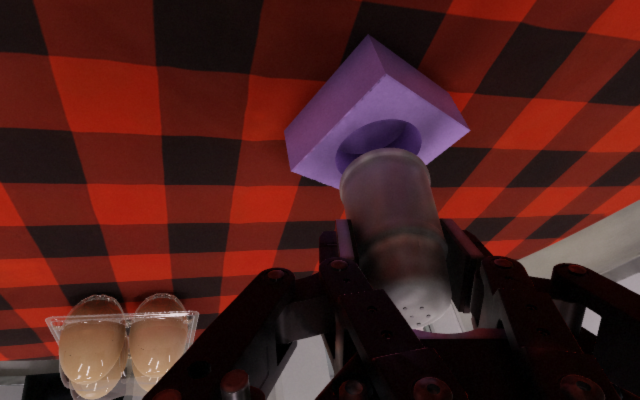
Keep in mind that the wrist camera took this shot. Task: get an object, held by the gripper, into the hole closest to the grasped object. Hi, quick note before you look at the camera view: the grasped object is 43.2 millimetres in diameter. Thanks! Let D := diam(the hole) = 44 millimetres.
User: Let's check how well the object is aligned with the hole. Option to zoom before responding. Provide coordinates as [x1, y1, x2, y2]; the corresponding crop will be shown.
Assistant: [220, 40, 580, 400]
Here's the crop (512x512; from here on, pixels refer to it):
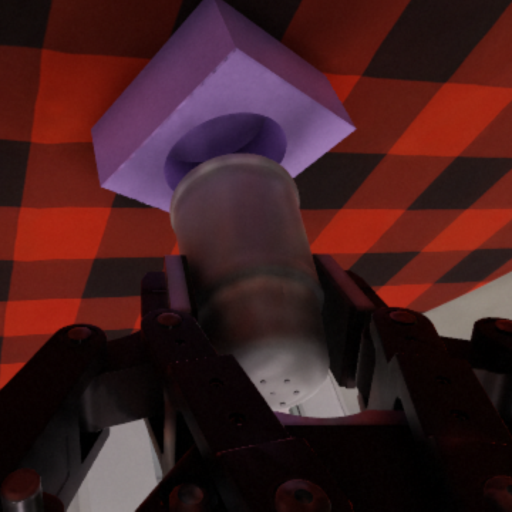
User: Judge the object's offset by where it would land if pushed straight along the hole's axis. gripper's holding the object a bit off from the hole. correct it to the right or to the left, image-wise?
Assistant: to the right
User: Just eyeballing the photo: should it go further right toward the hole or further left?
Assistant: It should go further right.
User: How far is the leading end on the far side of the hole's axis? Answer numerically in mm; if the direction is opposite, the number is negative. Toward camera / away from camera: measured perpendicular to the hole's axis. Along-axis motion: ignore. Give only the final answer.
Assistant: +4
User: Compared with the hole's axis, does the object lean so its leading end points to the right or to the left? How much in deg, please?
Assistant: Right, 4°
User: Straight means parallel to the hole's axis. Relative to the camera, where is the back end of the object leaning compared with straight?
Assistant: Toward the camera
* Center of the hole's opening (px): (225,160)
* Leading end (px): (232,205)
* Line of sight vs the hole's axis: 50°
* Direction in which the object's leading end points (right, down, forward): [-0.01, -0.64, 0.76]
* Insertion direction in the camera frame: [-0.17, -0.79, 0.58]
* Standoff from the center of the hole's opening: 17 mm
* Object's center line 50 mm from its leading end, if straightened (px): (279,340)
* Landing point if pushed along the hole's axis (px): (220,170)
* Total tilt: 16°
